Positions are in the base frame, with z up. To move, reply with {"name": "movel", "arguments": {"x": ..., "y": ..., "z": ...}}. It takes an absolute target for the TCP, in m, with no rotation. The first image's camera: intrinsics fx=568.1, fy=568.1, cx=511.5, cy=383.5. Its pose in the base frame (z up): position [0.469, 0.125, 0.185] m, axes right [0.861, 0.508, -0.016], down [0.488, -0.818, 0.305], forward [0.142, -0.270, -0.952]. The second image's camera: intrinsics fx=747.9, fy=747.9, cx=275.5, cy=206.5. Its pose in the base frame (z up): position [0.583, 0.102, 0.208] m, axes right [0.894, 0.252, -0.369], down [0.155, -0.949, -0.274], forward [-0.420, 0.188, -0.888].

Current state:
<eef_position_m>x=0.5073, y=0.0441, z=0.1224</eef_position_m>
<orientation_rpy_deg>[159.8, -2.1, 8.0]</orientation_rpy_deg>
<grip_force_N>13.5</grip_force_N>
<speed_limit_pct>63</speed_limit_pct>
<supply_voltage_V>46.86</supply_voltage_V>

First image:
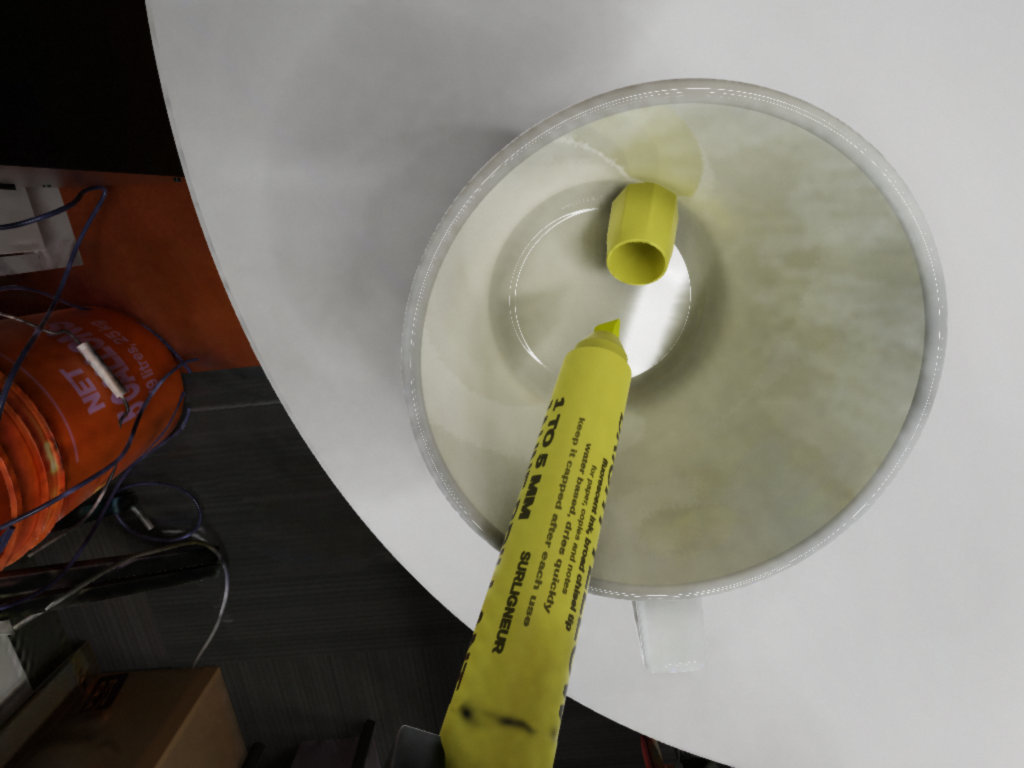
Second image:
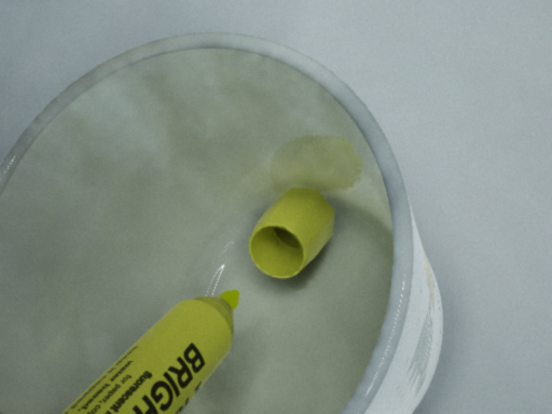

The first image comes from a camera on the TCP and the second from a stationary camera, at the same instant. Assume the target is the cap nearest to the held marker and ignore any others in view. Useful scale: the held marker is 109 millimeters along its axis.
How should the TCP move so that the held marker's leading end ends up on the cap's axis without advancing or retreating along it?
{"name": "movel", "arguments": {"x": 0.5106, "y": 0.0456, "z": 0.1231}}
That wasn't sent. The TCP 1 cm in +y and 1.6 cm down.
{"name": "movel", "arguments": {"x": 0.5073, "y": 0.0541, "z": 0.1064}}
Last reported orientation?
[159.8, -2.1, 8.0]
